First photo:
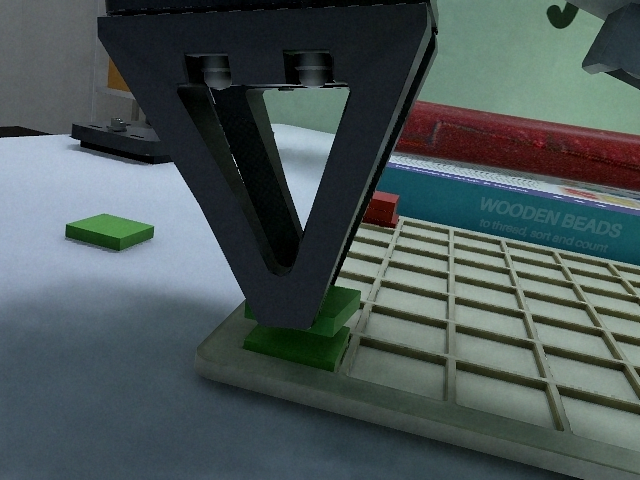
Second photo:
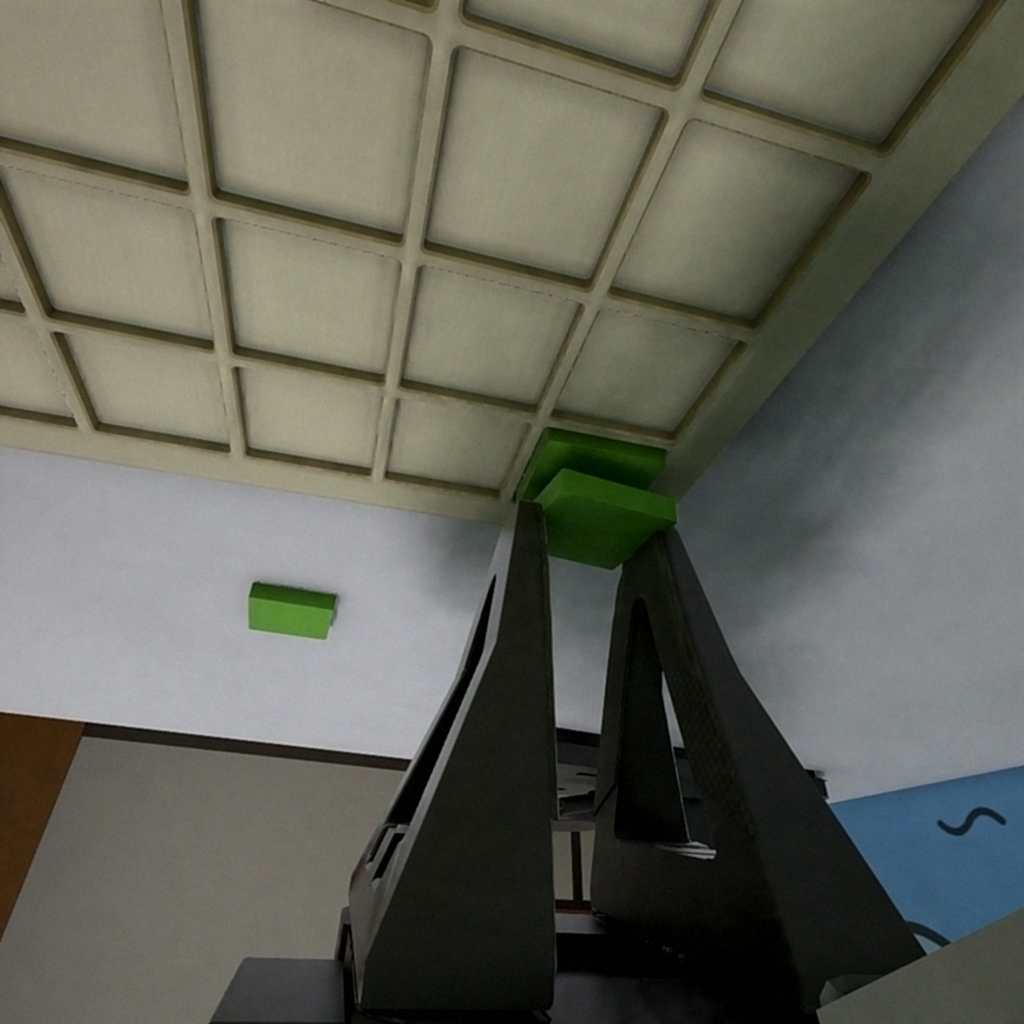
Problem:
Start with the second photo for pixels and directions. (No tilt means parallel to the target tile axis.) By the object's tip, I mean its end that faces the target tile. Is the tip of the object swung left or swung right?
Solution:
It's swung right.
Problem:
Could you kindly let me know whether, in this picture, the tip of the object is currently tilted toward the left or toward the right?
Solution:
The tip is tilted toward the right.
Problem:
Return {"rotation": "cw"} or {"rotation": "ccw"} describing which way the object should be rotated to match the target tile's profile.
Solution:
{"rotation": "ccw"}
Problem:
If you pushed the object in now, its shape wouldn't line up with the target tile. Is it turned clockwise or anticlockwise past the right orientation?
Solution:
It's turned clockwise past it.
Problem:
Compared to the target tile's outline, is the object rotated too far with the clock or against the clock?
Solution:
with
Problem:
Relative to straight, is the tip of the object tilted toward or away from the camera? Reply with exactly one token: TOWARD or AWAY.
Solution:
TOWARD
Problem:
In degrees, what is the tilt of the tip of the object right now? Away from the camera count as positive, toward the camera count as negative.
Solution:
-4°
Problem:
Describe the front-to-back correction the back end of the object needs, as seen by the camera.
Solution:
Leaning toward the camera
